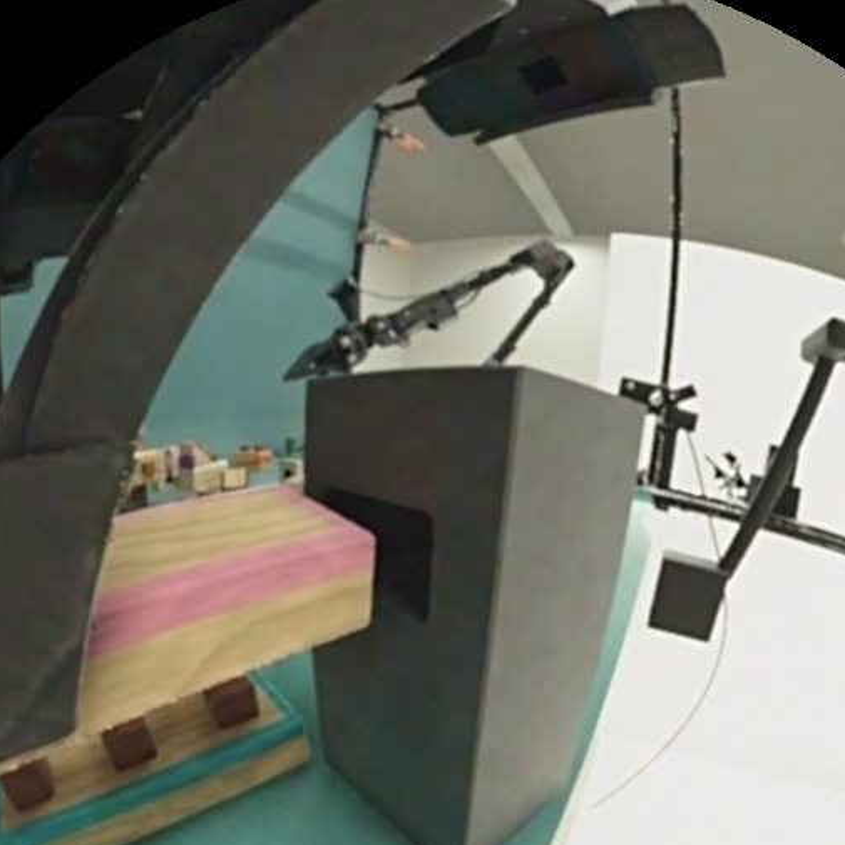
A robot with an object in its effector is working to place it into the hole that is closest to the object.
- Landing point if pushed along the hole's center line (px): [360, 539]

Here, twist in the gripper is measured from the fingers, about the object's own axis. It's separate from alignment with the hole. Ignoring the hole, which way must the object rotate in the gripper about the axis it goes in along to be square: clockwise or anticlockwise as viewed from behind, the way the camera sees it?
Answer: anticlockwise
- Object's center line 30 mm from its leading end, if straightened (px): [151, 587]

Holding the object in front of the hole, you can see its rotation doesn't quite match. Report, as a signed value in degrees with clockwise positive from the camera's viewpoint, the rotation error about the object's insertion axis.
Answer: +7.0 degrees

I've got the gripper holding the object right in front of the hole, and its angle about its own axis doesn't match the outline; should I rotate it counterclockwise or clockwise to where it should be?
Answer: Rotate it 7.0° counterclockwise.

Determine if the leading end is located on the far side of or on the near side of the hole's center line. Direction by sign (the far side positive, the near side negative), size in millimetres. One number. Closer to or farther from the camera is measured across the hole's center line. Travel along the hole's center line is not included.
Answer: 2

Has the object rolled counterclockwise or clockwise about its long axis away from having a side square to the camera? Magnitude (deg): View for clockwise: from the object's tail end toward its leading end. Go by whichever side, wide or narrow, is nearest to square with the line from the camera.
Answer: Clockwise, 26.9 degrees
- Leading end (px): [321, 546]

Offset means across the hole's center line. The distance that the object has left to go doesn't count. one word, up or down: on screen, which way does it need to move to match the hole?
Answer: down
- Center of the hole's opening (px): [367, 546]
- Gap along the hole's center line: 8 mm
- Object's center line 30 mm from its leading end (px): [152, 593]
